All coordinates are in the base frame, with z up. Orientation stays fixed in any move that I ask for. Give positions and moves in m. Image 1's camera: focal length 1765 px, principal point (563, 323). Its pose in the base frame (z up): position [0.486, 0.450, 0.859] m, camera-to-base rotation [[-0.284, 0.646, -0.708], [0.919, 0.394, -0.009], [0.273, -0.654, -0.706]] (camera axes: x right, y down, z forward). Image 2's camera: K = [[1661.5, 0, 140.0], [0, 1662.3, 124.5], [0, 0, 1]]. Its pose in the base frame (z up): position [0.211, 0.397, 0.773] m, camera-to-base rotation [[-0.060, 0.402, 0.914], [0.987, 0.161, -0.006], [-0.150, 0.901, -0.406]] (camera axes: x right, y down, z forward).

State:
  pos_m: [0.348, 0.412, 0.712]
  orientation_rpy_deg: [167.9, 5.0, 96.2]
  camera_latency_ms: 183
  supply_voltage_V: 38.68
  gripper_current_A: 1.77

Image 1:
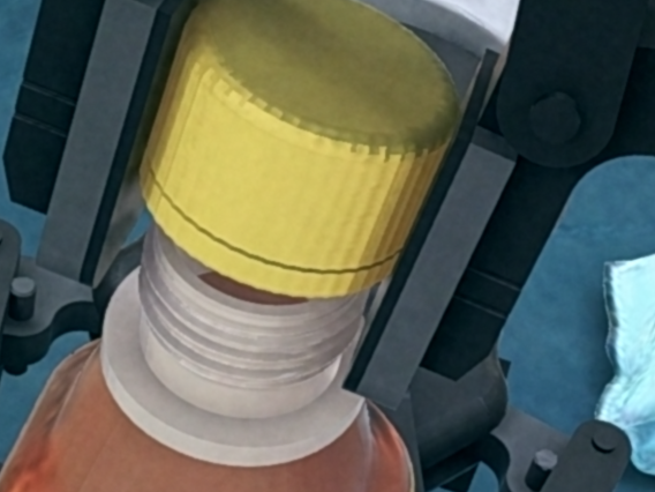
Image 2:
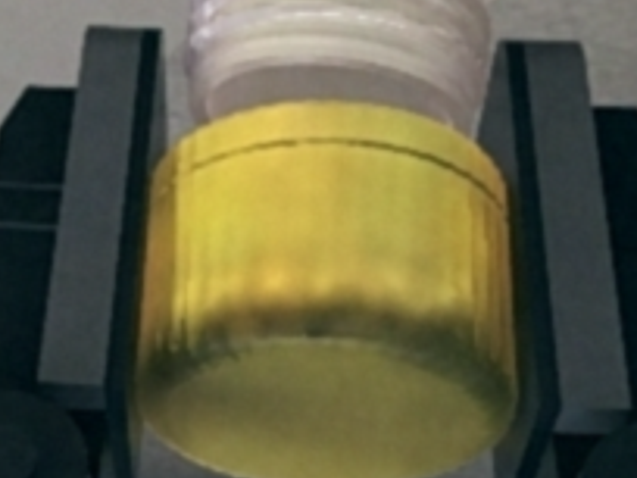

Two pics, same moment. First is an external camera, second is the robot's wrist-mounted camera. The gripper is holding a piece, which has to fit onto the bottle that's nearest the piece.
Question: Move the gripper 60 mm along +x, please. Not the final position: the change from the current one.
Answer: [0.060, 0.000, 0.000]
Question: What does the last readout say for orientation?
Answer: [167.9, 5.0, 96.2]
